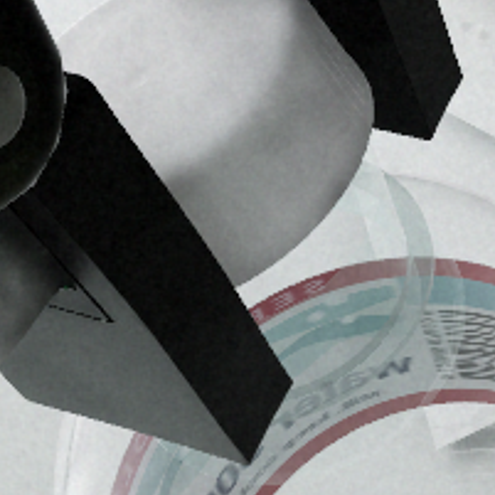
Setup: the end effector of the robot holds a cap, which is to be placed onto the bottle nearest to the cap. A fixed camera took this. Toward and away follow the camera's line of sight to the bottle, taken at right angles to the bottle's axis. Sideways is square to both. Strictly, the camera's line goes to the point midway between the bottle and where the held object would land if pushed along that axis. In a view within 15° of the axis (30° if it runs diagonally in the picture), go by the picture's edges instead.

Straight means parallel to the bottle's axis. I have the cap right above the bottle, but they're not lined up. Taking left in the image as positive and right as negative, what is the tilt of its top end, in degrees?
11°

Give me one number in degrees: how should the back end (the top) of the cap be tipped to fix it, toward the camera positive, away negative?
+12°

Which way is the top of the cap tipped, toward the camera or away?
away
